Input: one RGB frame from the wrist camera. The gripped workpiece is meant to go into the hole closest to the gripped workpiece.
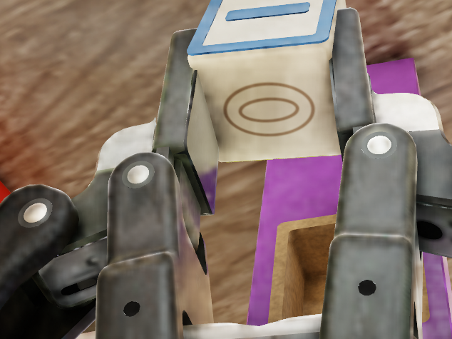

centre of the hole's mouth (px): [346, 267]
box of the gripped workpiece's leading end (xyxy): [217, 81, 357, 166]
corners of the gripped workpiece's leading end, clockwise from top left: [243, 88], [357, 81], [346, 161], [217, 166]
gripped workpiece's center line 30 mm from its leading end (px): [265, 10]
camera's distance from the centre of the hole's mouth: 19.5 cm
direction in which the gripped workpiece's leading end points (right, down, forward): [0.20, 0.84, 0.51]
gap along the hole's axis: 35 mm
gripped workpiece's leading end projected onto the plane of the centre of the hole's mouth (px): [322, 229]
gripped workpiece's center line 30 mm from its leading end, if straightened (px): [257, 12]
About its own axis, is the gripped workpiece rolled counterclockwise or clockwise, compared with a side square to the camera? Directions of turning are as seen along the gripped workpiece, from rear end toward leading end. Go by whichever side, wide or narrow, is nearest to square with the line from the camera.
clockwise
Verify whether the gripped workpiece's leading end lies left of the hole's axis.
yes
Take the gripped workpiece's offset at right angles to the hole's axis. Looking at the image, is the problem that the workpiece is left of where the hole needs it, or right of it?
It's left of it.
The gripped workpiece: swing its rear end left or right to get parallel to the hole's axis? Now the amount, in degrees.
left, 3°
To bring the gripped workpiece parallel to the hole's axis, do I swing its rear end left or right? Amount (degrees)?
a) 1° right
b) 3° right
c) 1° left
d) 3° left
d
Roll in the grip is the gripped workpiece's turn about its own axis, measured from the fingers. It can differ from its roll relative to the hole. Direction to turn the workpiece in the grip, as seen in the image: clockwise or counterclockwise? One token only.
counterclockwise
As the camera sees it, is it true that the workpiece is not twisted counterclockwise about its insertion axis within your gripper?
Yes
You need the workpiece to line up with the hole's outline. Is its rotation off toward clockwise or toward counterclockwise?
It's off toward clockwise.
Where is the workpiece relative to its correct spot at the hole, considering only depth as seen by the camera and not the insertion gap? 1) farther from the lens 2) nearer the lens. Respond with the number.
1
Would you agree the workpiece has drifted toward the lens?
No
